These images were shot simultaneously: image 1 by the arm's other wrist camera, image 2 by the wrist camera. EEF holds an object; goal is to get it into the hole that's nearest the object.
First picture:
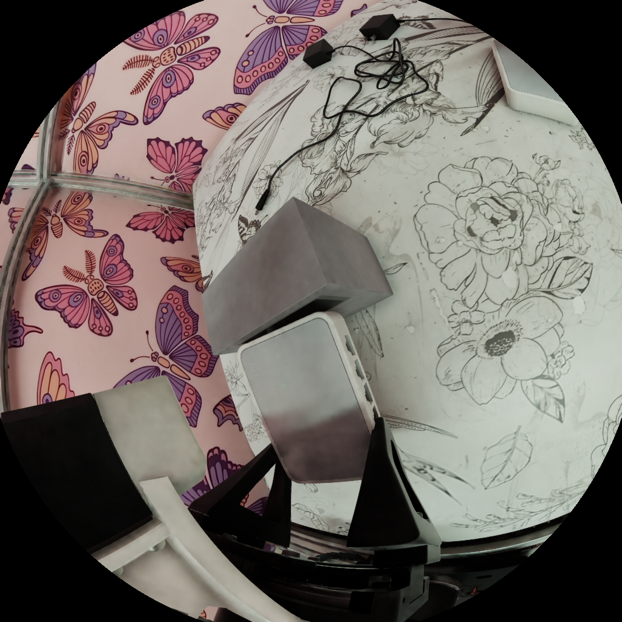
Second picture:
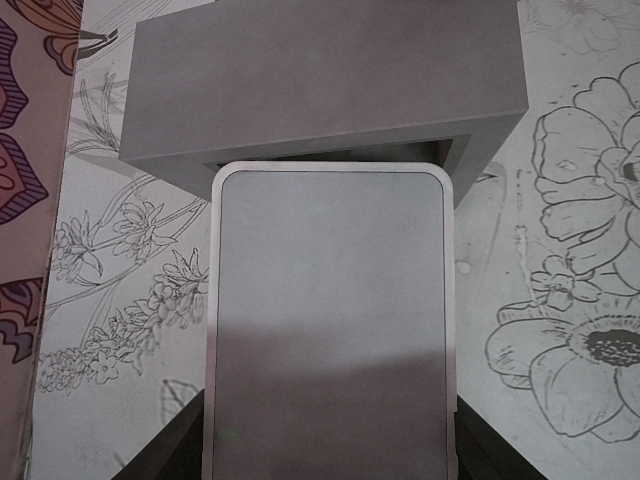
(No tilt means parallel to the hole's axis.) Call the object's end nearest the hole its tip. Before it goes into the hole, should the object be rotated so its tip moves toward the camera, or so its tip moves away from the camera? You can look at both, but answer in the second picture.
It should be rotated so its tip moves away from the camera.
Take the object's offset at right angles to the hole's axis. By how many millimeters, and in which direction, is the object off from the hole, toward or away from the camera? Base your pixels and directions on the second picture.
5.6 mm toward the camera
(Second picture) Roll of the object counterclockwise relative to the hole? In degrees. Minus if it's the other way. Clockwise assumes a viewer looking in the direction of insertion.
-14
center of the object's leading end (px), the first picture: (283, 329)
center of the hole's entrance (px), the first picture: (287, 324)
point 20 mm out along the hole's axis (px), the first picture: (297, 355)
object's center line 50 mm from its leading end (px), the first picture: (313, 408)
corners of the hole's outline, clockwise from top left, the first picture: (241, 343), (316, 299), (345, 300), (270, 340)
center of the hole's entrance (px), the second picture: (331, 170)
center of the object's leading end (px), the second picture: (331, 172)
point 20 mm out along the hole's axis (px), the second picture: (331, 228)
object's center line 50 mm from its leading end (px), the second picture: (329, 334)
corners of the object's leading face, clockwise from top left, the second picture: (223, 159), (441, 161), (416, 182), (244, 181)
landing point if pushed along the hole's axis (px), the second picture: (331, 163)
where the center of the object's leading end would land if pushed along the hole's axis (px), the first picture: (282, 324)
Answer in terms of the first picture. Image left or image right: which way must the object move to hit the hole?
Image right
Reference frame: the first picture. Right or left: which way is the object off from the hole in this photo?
It's off to the left.
